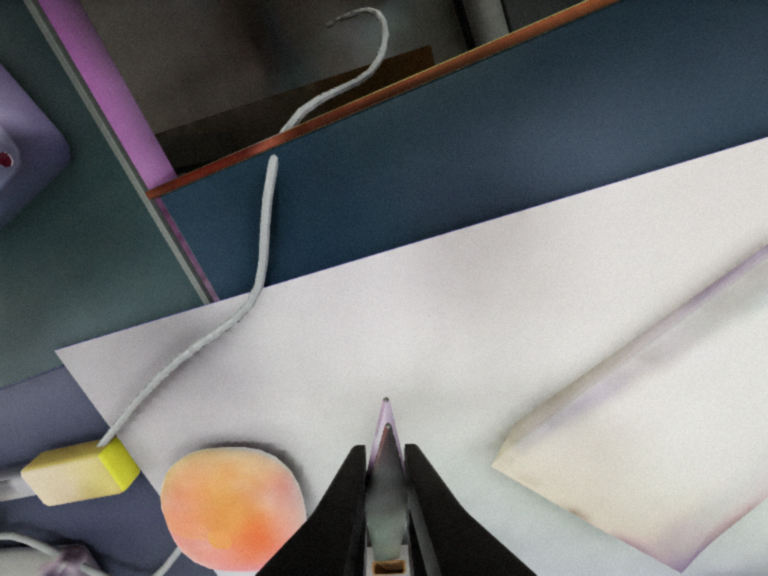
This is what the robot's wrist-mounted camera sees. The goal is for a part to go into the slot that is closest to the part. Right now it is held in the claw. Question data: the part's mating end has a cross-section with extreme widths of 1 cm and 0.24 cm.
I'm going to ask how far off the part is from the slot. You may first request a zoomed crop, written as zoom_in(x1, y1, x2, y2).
zoom_in(310, 466, 420, 576)
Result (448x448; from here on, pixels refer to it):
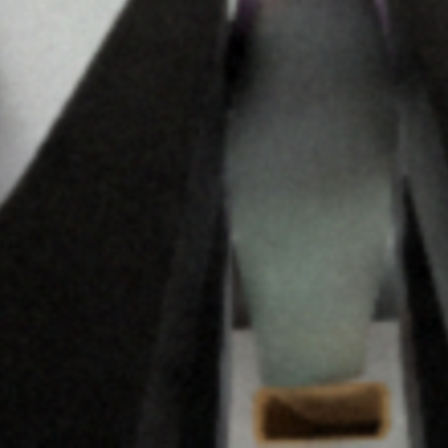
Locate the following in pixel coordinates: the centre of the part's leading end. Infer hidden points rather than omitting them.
(311,373)
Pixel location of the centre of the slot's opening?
(321,413)
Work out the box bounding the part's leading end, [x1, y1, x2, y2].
[267, 357, 355, 389]
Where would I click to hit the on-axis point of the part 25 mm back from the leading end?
(311,320)
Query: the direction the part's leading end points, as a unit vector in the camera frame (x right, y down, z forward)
[0.00, 0.66, 0.75]
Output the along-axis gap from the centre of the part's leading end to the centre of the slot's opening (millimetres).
3.0
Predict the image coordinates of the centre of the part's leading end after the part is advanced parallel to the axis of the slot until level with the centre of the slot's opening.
(319,379)
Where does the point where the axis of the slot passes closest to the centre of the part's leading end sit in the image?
(313,407)
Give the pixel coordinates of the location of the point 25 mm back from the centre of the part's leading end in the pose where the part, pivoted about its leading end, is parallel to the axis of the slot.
(234,315)
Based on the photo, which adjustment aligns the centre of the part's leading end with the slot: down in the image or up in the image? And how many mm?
2.8 mm down
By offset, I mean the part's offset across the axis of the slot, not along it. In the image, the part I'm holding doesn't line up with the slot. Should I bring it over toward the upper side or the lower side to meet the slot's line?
lower
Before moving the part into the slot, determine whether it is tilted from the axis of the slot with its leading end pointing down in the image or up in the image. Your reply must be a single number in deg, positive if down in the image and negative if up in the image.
-1
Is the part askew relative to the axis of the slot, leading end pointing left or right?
Left
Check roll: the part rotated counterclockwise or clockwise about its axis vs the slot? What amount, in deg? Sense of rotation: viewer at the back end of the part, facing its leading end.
4° counterclockwise
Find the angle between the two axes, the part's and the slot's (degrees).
15
